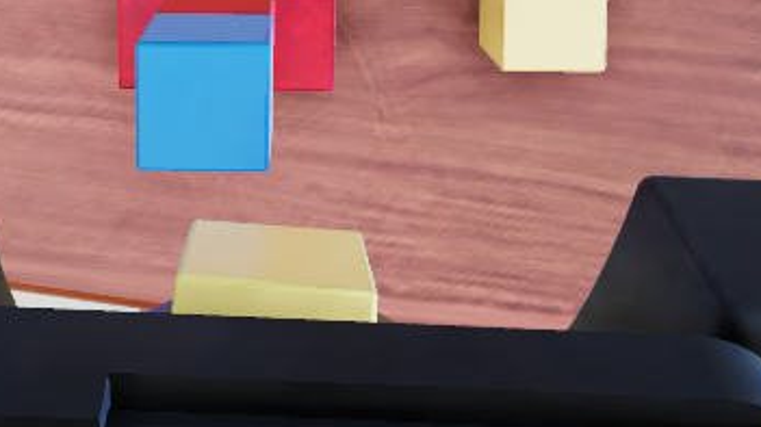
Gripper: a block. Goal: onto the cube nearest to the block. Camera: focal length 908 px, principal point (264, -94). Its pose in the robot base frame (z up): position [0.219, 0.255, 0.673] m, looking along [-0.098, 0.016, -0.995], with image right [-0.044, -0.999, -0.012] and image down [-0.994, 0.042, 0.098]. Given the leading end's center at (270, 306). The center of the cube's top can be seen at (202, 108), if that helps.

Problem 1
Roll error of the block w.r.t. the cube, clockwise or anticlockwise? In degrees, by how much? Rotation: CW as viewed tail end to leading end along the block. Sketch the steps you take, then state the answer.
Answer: Across its leading end, its midline runs from (184, 299) to (356, 312)
Matched to the cube, that would run from (183, 304) to (356, 307)
So it's rolled about 3° clockwise
Answer: 3° clockwise
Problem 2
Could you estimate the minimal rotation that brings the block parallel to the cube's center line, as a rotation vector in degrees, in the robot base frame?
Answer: [-1, -9, 0]
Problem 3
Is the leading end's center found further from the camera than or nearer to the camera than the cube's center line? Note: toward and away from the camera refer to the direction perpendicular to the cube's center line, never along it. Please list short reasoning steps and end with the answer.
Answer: Leading end at (270, 306), cube at (202, 108)
Gap along the axis ≈ 35.9 mm
Pushed straight on, it lands at (271, 217)
Its miss has a component of 101.3 px further from the camera
Scale that way ≈ 4.48 px/mm
Offset = 101.3 / 4.48 = 22.6 mm
Answer: Further
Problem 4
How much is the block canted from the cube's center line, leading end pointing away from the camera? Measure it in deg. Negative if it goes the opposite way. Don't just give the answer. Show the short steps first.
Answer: Leading end at (270, 306)
10 mm back along its center line: (270, 329)
If it were straight, that would be at (269, 338)
The difference has a component of 8.8 px nearer to the camera
At about 5.69 px/mm, that's 8.8 / 5.69 = 1.5 mm
Its tail end leans asin(1.5 / 10) = 9° that way, so its leading end points further from the camera
Answer: 9
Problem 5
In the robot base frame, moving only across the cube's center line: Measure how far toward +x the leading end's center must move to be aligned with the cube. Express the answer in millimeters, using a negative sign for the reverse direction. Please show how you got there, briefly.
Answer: Move to the right ≈ -17.3 mm, along [-0.15, -0.99, 0.00]
Move further from the camera ≈ -22.6 mm, along [-0.99, 0.15, 0.00]
x: -17.3 × -0.15 + -22.6 × -0.99 = 25.0 mm
Answer: 25.0
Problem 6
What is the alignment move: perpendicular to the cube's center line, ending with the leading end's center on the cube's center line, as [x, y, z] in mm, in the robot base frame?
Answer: [25.0, 13.7, 0.0]
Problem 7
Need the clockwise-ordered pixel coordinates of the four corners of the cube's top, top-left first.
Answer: (134, 41), (271, 43), (269, 174), (134, 172)
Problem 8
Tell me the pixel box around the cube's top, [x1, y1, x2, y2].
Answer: [134, 41, 271, 174]
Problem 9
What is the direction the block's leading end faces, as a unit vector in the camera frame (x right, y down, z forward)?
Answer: [0.01, 0.06, 1.00]
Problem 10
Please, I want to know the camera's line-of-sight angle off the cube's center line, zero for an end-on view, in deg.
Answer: 19
